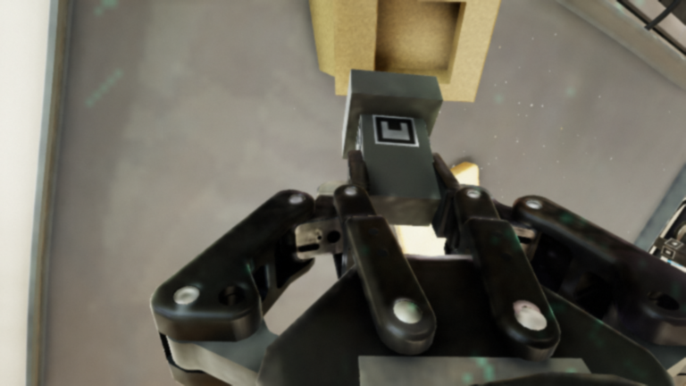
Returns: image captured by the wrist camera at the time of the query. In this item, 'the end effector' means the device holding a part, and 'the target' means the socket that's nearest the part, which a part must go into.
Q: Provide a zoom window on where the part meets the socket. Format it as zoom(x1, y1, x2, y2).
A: zoom(230, 0, 510, 280)
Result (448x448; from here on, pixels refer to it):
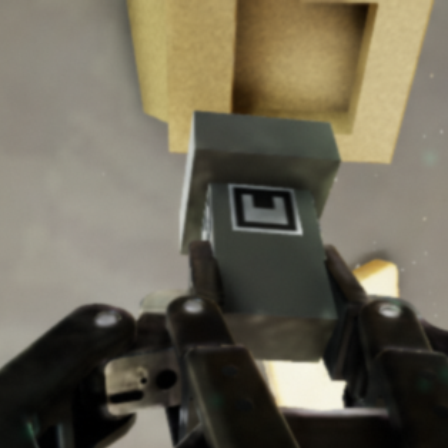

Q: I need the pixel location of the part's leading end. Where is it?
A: [249, 172]

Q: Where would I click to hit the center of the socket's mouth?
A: [297, 71]

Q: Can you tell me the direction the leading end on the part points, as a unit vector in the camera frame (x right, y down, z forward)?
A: [-0.01, -0.77, 0.64]

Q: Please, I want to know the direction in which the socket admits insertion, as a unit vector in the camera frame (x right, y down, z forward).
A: [0.12, -0.70, 0.70]

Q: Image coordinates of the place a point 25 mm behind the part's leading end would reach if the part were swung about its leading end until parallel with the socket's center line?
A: [246, 219]

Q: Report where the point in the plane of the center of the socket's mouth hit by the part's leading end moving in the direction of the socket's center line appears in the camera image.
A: [253, 119]

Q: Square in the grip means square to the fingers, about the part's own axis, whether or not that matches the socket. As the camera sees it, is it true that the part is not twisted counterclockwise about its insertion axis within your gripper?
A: Yes

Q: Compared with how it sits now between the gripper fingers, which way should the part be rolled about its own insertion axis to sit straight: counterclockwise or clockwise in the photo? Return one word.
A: counterclockwise

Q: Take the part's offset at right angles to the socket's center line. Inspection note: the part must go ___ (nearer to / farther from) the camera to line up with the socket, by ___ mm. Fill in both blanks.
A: Nearer to, 17.2 mm

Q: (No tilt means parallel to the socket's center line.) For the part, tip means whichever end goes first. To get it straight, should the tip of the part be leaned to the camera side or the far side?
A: Lean it 6° to the far side.

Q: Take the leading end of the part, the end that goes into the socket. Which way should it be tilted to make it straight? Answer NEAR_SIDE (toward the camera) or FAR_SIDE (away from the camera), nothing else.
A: FAR_SIDE

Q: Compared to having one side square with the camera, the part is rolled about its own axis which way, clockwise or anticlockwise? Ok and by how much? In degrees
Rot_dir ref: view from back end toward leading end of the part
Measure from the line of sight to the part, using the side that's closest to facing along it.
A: 17° clockwise

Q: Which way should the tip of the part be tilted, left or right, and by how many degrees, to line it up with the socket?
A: Right, 7 degrees

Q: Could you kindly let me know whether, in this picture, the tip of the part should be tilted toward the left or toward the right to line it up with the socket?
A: The tip should be tilted toward the right.

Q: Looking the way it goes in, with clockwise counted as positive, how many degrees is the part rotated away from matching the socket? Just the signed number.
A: +7

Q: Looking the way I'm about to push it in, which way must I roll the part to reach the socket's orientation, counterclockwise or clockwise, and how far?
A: Counterclockwise, 7°.
